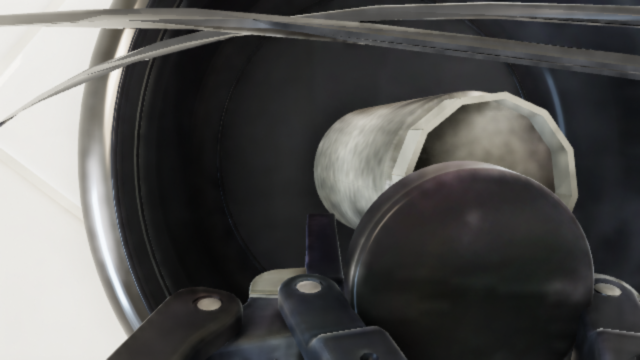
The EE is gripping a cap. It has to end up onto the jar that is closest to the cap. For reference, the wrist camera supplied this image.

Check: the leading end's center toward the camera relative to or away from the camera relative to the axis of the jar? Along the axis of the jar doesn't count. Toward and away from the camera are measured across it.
toward
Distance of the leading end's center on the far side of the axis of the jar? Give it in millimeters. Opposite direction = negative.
-5.0
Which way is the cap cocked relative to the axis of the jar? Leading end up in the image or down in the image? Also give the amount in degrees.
up, 7°
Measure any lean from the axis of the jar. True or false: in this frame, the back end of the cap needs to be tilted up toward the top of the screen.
True
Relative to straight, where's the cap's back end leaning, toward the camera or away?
It's leaning toward the camera.
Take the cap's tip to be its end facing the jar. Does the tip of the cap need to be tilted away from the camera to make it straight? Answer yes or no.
no
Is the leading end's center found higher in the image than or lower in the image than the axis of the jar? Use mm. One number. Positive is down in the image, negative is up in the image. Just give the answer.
18.8
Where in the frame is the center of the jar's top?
(493, 186)
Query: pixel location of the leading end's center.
(457, 274)
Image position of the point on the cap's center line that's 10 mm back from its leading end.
(474, 291)
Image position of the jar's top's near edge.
(408, 158)
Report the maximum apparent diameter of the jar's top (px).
188 px
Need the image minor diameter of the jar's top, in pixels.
170 px
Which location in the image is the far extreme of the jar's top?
(574, 212)
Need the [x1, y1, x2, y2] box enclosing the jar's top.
[404, 92, 577, 279]
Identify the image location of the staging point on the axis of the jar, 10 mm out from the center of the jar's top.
(518, 190)
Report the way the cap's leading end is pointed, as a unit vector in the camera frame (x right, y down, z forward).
[-0.09, -0.16, 0.98]
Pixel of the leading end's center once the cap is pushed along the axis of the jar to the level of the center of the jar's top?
(444, 268)
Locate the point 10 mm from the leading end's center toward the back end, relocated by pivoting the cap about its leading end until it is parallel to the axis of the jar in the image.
(480, 285)
